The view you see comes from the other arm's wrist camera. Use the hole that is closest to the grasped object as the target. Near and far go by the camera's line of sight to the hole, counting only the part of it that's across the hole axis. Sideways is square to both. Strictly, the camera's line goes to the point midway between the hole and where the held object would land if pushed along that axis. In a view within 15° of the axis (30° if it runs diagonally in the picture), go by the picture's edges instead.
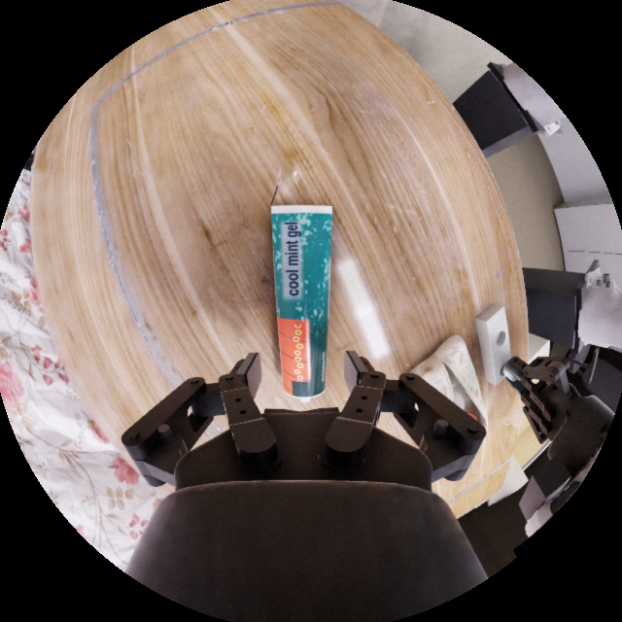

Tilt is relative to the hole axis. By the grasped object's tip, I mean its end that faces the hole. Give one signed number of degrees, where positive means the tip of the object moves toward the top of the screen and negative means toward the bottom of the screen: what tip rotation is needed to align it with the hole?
-11
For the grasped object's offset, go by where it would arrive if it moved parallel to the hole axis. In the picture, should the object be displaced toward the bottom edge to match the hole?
Yes
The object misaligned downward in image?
No
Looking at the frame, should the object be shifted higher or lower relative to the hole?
Lower
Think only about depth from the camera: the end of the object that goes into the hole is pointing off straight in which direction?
Away from the camera
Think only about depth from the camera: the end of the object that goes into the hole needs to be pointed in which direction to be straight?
Toward the camera
